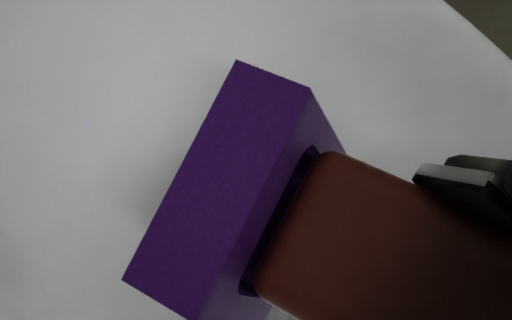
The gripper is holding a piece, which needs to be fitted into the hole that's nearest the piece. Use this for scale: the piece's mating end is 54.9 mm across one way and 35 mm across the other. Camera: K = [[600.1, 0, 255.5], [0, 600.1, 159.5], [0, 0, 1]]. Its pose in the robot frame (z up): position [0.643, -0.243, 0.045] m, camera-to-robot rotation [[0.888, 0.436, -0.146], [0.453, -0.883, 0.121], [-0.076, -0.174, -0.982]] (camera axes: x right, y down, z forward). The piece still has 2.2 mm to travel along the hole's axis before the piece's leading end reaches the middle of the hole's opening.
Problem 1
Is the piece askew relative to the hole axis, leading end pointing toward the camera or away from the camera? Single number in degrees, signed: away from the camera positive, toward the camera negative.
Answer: +1
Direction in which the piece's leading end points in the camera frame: [-0.83, -0.39, 0.40]
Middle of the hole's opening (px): (285, 224)

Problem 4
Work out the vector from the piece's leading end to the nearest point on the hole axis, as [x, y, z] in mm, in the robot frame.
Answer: [0.4, -1.5, -1.7]
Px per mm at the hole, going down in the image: 2.9

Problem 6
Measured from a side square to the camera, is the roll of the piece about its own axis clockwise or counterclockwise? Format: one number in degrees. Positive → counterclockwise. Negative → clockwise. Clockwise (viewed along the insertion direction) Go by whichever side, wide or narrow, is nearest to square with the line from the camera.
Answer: -5
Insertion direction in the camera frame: [-0.85, -0.38, 0.37]
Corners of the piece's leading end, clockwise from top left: (315, 149), (330, 173), (269, 288), (246, 278)

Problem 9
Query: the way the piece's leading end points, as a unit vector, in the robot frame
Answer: [-0.97, 0.02, -0.26]
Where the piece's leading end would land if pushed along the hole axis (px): (285, 219)
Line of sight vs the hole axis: 73 degrees
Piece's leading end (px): (291, 221)

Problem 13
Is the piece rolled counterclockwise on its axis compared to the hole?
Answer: No
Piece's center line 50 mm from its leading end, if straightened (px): (428, 288)
